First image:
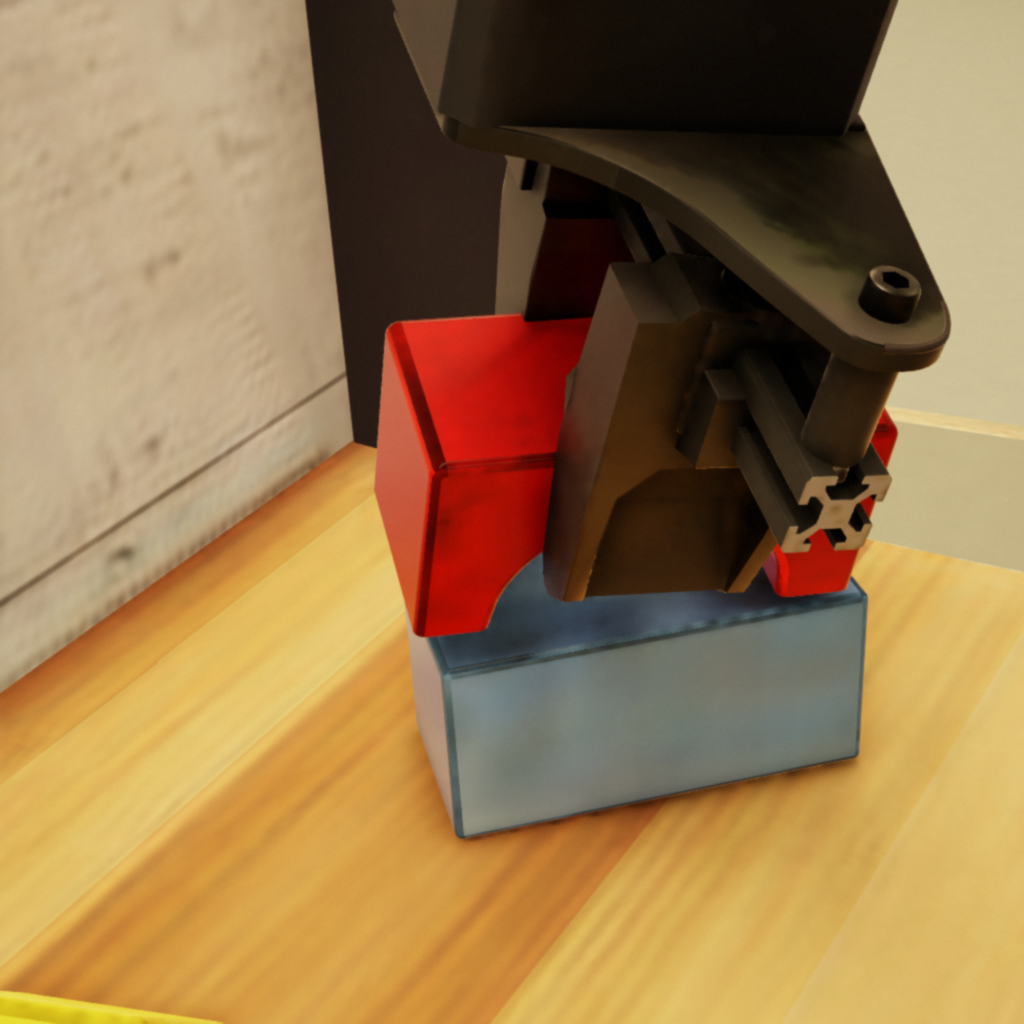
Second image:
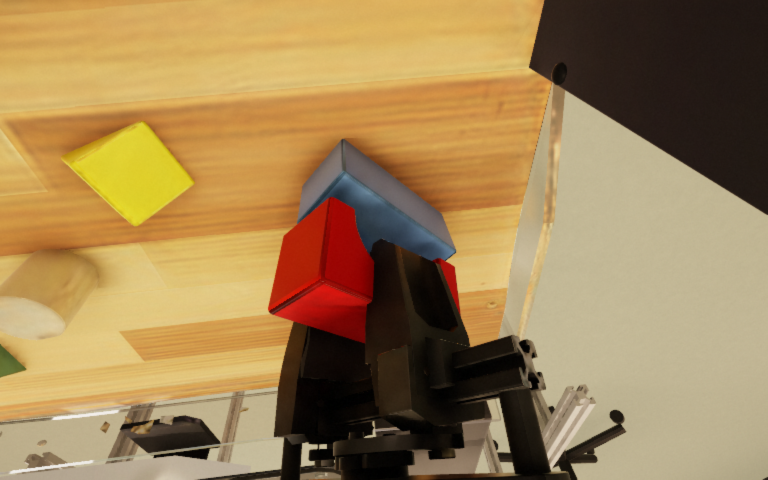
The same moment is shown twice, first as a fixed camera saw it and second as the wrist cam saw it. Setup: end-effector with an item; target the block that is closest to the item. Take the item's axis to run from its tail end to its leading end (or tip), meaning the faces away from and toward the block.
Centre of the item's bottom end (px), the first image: [608, 538]
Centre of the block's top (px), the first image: [629, 579]
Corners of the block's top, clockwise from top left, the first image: [398, 565], [793, 496], [873, 594], [440, 675]
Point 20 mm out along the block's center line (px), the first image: [626, 454]
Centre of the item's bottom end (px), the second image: [374, 252]
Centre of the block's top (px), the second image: [381, 239]
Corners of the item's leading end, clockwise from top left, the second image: [282, 236], [330, 194], [456, 266], [403, 291]
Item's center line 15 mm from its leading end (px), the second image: [373, 288]
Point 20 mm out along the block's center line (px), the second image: [387, 275]
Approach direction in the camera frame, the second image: [-0.10, -0.63, 0.77]
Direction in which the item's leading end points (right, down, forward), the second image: [0.01, -0.81, 0.58]
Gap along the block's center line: 8.4 mm
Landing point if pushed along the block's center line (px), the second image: [372, 238]
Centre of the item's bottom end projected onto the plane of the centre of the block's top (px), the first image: [610, 590]
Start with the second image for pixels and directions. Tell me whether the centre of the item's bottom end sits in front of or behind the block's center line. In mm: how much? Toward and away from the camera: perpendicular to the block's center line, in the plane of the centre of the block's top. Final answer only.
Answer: In front, 1.3 mm
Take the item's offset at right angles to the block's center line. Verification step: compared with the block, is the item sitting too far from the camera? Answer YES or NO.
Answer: NO
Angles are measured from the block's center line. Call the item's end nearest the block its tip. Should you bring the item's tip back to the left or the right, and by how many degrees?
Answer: The left, 7.6°
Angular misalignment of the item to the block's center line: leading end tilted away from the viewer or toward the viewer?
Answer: Toward
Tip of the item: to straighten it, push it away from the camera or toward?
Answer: Away
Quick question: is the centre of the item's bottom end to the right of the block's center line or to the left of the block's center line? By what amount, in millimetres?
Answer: Left, 3.6 mm
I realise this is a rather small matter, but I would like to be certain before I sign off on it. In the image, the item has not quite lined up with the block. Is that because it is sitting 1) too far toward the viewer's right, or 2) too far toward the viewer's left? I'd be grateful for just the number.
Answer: 2
